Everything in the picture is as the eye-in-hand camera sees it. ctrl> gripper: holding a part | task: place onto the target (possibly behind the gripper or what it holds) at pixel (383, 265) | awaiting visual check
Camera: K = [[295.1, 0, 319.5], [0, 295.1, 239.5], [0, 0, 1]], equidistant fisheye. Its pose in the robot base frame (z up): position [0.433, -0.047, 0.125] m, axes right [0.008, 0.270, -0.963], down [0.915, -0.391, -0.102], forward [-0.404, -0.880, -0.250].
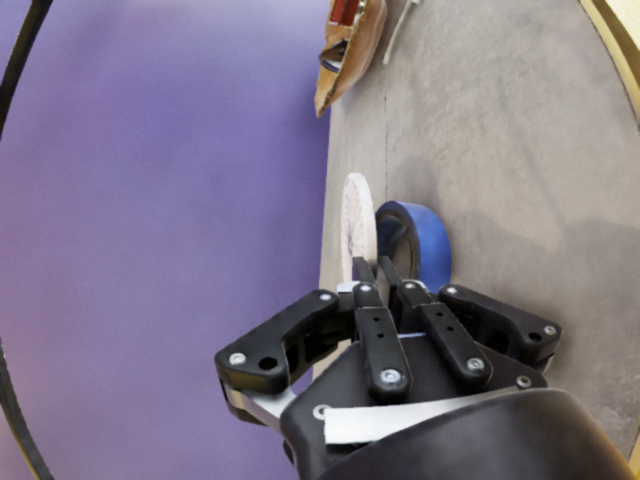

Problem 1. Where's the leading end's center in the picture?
(360,245)
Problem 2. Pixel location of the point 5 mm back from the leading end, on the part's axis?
(354,245)
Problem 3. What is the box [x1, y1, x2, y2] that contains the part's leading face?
[349, 172, 378, 317]
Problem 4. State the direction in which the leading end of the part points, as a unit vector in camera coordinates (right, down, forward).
[1.00, -0.03, 0.06]
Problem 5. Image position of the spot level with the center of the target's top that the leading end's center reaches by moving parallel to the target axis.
(382,247)
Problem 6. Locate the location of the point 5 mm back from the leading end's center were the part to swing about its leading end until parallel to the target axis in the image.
(354,244)
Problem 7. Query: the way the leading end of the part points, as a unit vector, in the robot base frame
[-0.05, 0.23, -0.97]
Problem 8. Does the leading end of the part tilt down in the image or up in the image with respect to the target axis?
Up
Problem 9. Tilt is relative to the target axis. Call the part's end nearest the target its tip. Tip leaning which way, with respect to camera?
Toward the camera.
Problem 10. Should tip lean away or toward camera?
away
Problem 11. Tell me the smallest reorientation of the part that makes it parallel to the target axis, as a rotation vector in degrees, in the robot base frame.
[-14, -3, 0]
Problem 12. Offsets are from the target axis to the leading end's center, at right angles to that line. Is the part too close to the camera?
No.
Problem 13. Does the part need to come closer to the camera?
Yes.
